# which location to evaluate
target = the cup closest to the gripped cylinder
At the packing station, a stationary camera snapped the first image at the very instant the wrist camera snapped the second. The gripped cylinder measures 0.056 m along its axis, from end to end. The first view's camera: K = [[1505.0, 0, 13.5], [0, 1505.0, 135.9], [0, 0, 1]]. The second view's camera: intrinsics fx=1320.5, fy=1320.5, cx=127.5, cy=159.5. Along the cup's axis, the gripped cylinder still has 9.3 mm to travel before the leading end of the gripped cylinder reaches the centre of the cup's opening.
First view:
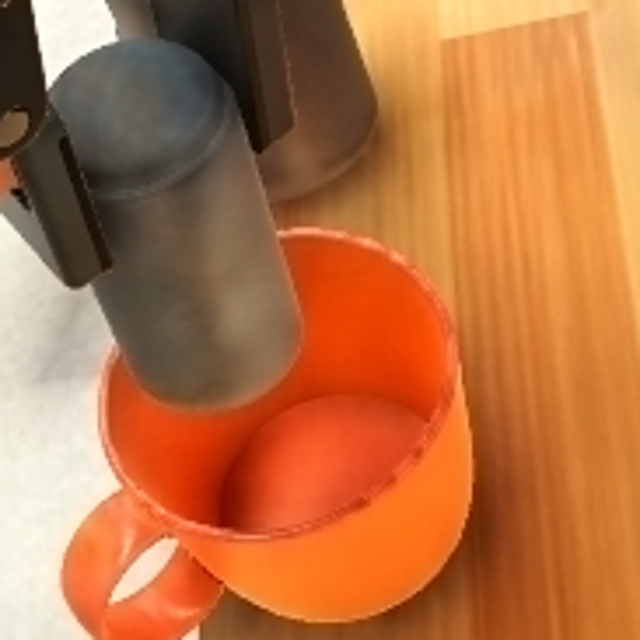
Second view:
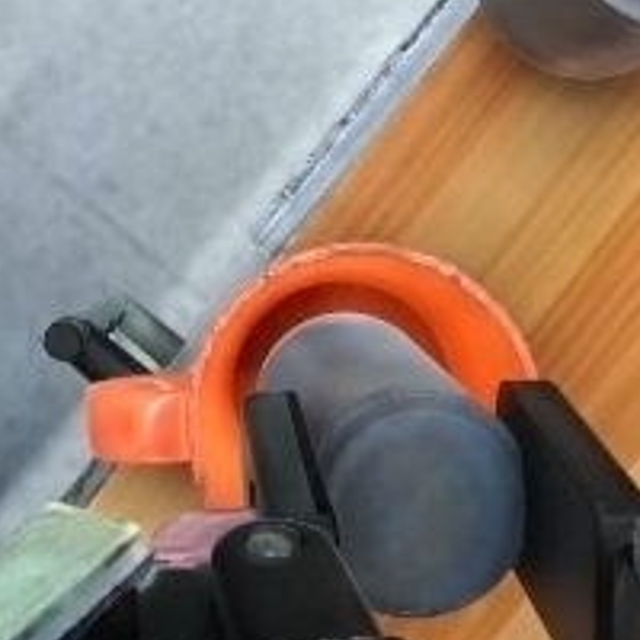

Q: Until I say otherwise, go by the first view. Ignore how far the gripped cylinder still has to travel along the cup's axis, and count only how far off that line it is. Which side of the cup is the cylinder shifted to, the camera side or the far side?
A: The far side, 3.6 mm.
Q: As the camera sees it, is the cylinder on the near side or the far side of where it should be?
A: the far side
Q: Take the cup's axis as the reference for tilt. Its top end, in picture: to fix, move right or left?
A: left
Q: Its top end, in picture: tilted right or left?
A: right
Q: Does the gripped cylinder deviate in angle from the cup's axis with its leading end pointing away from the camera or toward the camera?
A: away
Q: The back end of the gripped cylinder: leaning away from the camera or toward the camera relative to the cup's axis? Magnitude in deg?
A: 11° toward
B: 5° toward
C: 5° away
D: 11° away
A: B
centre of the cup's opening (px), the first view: (268, 372)
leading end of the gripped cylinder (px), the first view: (213, 337)
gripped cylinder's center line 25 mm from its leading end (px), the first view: (176, 240)
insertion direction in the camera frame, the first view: [0.40, 0.66, 0.63]
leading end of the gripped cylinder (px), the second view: (344, 400)
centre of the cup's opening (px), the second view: (363, 421)
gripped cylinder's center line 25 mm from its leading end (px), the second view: (373, 443)
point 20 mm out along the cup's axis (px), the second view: (378, 442)
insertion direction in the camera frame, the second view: [0.07, 0.04, 1.00]
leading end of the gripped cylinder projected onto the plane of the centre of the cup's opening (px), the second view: (338, 392)
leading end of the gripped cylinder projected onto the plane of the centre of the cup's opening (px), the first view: (232, 370)
